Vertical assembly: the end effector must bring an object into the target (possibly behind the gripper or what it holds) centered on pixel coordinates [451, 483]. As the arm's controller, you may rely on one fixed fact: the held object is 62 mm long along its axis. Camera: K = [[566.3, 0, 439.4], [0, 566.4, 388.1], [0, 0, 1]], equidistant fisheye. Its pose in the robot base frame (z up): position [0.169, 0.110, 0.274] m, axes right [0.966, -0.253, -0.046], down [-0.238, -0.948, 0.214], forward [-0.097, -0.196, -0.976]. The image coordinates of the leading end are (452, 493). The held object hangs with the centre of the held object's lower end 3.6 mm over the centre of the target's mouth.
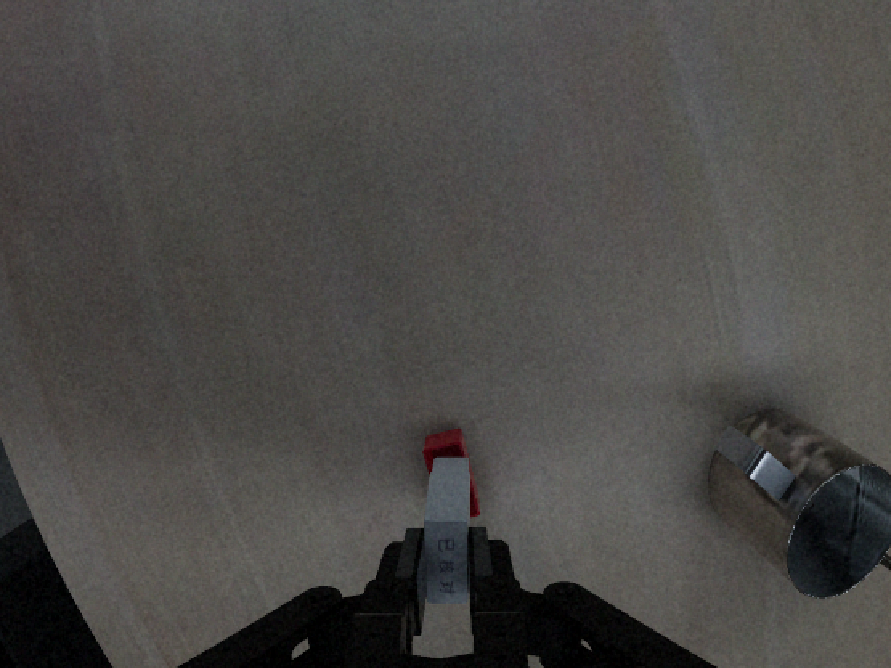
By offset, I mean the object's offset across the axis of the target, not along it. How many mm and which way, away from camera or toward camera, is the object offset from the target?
3.3 mm away from the camera.

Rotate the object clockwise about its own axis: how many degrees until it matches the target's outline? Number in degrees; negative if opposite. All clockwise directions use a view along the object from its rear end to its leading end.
-13

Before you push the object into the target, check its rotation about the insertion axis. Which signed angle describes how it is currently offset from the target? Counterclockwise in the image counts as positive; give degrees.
-13°

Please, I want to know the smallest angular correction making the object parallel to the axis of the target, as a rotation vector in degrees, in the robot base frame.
[0, 0, 0]

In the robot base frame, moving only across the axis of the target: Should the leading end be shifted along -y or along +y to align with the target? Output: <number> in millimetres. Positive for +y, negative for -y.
3.3

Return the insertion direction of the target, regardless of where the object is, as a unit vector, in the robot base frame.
[0.00, 0.00, -1.00]

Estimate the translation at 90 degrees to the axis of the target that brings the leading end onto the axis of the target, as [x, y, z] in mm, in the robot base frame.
[0.6, 3.3, 0.0]
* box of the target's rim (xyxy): [424, 443, 478, 521]
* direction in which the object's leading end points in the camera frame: [0.05, -0.22, 0.98]
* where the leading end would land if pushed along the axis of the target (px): (452, 490)
